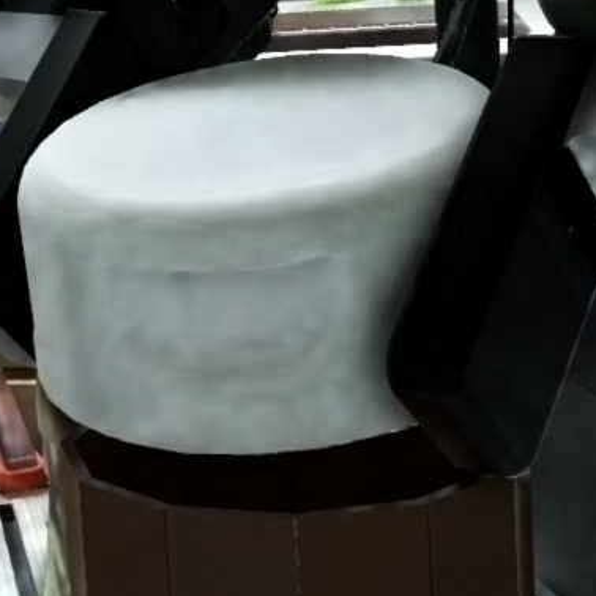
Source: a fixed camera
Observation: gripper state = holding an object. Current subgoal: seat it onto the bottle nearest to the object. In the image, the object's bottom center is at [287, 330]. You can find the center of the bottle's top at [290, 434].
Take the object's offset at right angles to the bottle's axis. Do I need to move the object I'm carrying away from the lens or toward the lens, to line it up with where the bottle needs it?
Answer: I need to move it toward the lens.
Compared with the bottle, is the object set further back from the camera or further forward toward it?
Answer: Further back
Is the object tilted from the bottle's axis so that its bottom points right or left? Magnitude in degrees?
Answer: Right, 5°
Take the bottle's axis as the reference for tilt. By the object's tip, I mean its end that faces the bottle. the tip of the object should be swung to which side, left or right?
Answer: left
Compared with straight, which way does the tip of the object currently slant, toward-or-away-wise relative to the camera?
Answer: Away from the camera
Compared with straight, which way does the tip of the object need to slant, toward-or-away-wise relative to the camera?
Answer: Toward the camera
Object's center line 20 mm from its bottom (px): [261, 155]
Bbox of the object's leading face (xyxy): [39, 230, 548, 458]
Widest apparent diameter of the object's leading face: 514 px
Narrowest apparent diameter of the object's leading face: 219 px
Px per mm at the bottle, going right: 9.8
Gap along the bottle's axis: 8.9 mm
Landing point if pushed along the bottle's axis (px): [292, 410]
